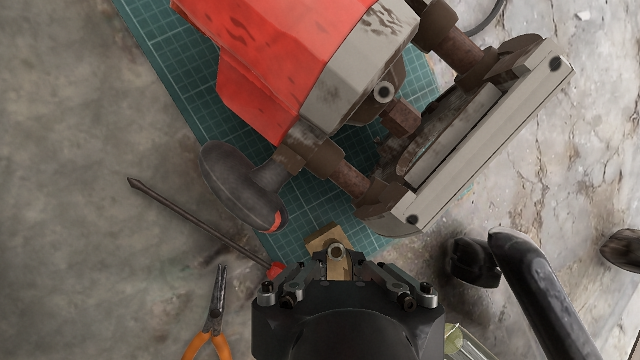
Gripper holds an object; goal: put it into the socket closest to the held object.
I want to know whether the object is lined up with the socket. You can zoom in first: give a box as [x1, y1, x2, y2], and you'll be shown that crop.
[300, 200, 400, 300]
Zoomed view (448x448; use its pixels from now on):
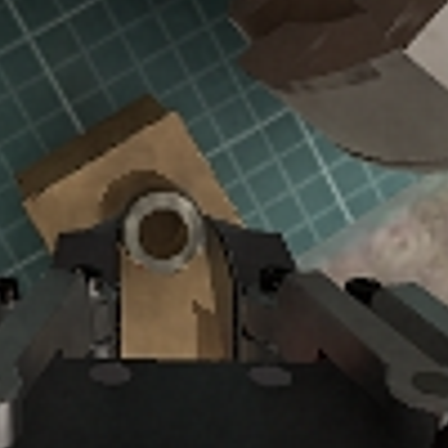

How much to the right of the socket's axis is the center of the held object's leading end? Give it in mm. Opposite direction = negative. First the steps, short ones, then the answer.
Leading end at (160, 222), socket at (143, 214)
Gap along the axis ≈ 6.2 mm
Pushed straight in, it lands at (157, 220)
Its miss has a component of 14.0 px to the right
Scale that way ≈ 4.37 px/mm
Offset = 14.0 / 4.37 = 3.2 mm
Answer: +3.2

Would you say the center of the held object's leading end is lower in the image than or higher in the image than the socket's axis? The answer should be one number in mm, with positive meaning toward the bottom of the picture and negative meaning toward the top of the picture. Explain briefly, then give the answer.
Leading end at (160, 222), socket at (143, 214)
Gap along the axis ≈ 6.2 mm
Pushed straight in, it lands at (157, 220)
Its miss has a component of 5.6 px toward the bottom of the picture
Scale that way ≈ 4.56 px/mm
Offset = 5.6 / 4.56 = 1.2 mm
Answer: +1.2
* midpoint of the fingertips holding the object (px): (161, 224)
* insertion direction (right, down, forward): [-0.03, 0.22, 0.98]
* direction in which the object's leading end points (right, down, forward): [0.02, 0.12, 0.99]
